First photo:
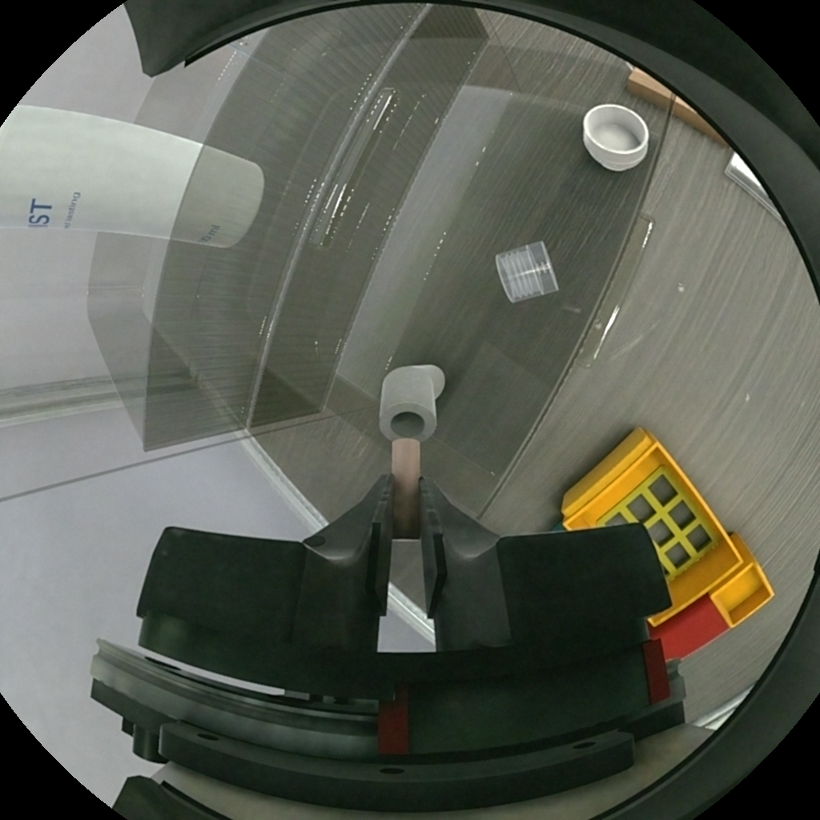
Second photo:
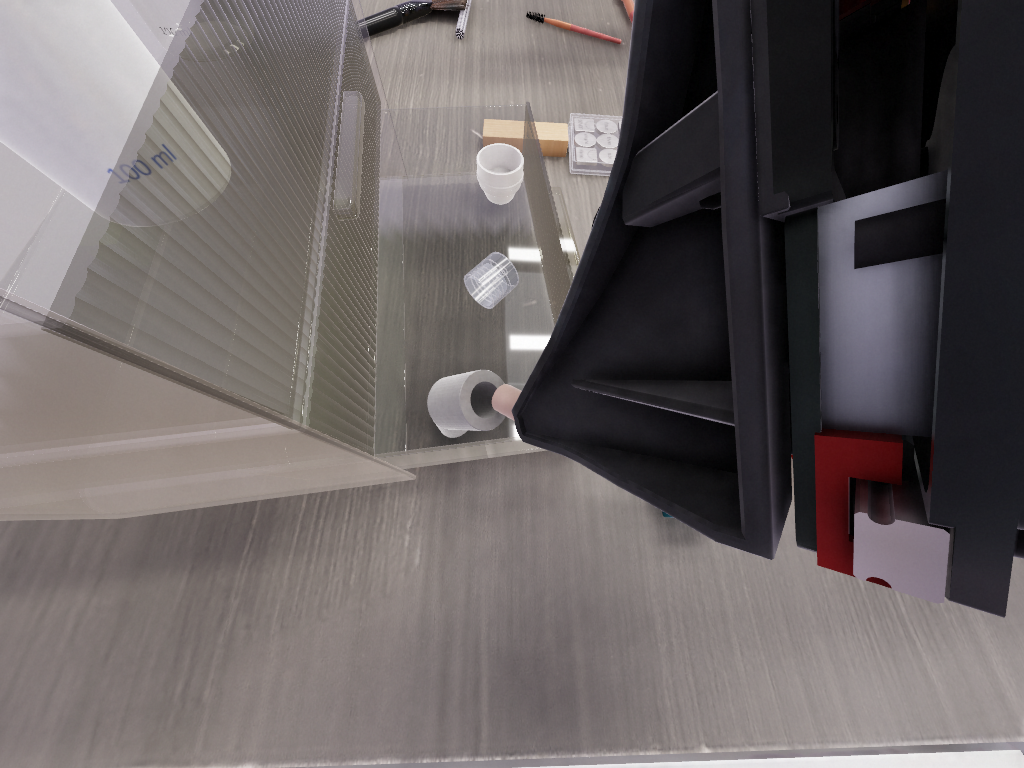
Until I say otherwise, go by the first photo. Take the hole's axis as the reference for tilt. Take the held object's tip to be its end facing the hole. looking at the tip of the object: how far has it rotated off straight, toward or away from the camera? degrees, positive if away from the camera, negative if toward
-25.3°
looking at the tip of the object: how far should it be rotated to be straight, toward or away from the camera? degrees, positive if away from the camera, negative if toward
+25.3°
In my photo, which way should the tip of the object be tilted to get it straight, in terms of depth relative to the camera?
Away from the camera
